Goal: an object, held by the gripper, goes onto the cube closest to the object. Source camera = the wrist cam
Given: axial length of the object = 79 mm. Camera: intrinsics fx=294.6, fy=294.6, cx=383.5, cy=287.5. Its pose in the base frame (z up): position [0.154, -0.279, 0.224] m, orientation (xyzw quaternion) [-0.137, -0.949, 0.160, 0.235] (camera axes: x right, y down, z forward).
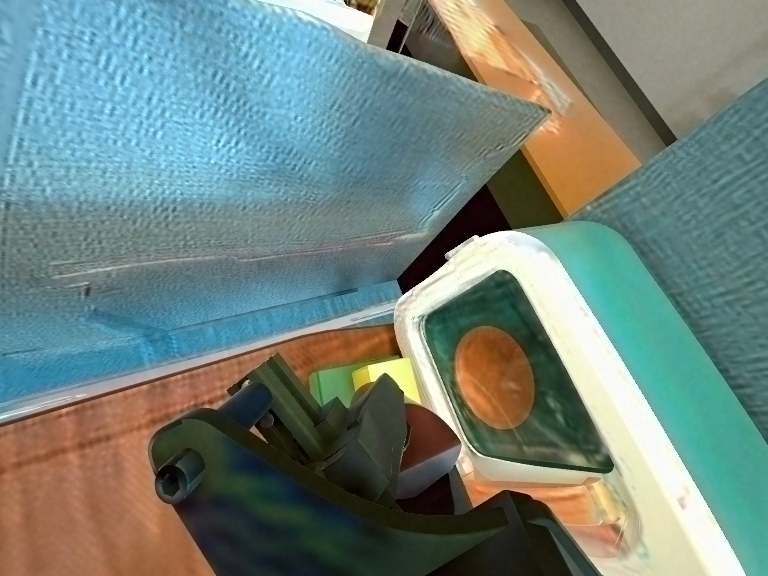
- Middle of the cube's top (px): (395, 386)
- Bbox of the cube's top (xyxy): [366, 356, 422, 420]
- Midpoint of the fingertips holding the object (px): (399, 438)
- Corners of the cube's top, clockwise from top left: (366, 365), (409, 356), (422, 406), (378, 420)
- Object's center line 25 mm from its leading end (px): (384, 418)
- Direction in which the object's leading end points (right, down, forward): [-0.20, 0.19, 0.96]
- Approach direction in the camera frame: [-0.40, 0.37, 0.84]
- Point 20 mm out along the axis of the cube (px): (411, 382)
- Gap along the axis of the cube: 4.6 mm
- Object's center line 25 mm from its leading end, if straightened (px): (394, 406)
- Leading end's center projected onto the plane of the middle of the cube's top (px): (371, 407)

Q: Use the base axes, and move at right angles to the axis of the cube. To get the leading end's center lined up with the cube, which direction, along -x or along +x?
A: -x

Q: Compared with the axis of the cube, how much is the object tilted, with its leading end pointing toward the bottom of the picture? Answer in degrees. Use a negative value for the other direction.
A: -10

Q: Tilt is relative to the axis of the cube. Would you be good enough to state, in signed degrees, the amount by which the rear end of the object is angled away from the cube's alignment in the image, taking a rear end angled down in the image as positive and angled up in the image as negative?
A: +10°

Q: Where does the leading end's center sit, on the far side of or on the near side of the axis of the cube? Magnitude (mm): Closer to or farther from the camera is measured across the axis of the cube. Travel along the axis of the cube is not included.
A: 16.2 mm to the near side

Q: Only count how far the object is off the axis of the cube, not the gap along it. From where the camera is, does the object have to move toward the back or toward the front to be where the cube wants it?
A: back

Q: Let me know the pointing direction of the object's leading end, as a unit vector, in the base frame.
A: [-0.27, -0.12, -0.96]

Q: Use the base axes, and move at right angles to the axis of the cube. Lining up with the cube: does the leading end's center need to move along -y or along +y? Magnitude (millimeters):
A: 5.7 mm -y

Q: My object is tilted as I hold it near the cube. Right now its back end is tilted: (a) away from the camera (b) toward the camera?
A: b

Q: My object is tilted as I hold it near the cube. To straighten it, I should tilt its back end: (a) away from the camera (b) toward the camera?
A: a
